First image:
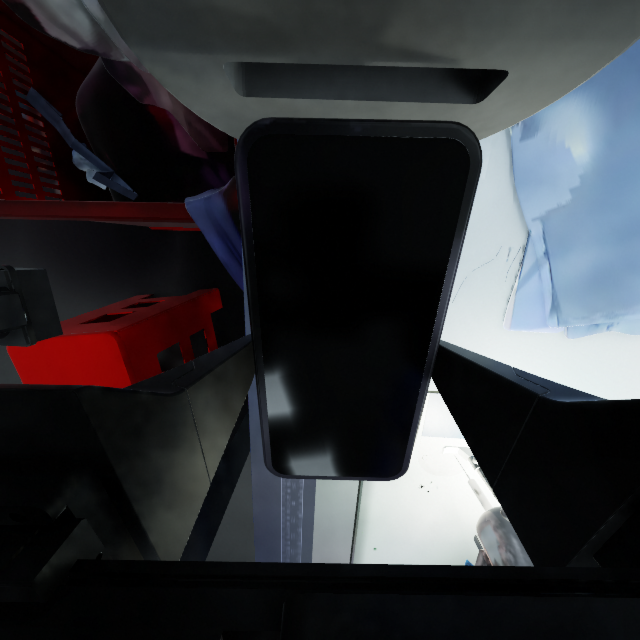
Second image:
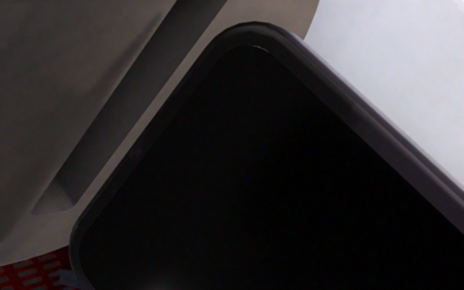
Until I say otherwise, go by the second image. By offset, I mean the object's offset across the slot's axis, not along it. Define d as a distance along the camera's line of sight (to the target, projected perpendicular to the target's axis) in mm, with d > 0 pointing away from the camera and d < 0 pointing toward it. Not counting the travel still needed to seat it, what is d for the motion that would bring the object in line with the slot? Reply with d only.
1.3

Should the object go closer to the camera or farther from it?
Farther

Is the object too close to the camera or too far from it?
Too close

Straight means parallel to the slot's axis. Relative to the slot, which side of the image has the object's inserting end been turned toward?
Left

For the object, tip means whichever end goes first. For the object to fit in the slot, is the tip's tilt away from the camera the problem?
No

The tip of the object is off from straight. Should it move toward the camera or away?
away

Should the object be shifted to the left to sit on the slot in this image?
No

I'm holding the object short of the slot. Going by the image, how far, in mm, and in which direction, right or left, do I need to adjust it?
1.1 mm, right

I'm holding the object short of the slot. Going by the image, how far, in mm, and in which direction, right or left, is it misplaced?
1.1 mm, left
